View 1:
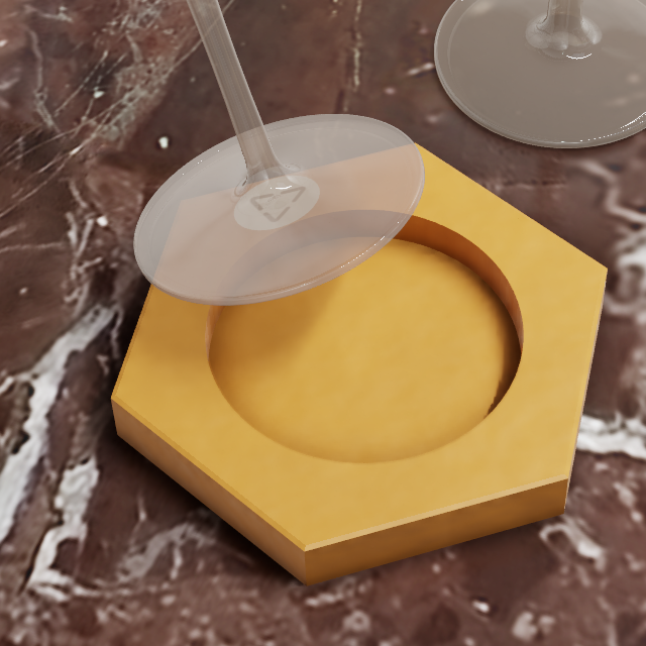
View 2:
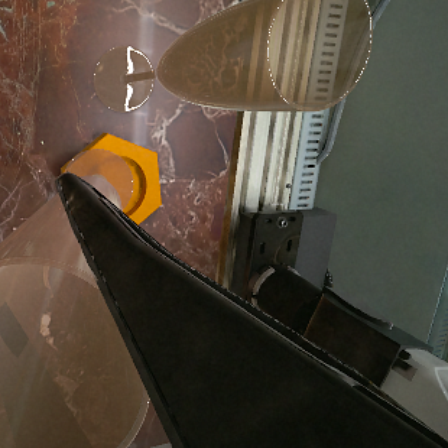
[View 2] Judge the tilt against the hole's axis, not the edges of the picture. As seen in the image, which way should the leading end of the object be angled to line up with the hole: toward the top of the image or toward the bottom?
top
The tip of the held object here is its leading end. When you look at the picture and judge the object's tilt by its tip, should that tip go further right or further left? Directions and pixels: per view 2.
The tip should go further left.
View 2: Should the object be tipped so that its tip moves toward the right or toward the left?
Its tip should move toward the left.
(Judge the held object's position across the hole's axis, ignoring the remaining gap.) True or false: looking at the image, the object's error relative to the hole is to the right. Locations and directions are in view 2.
False
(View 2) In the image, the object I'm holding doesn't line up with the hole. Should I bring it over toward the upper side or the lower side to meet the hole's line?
lower
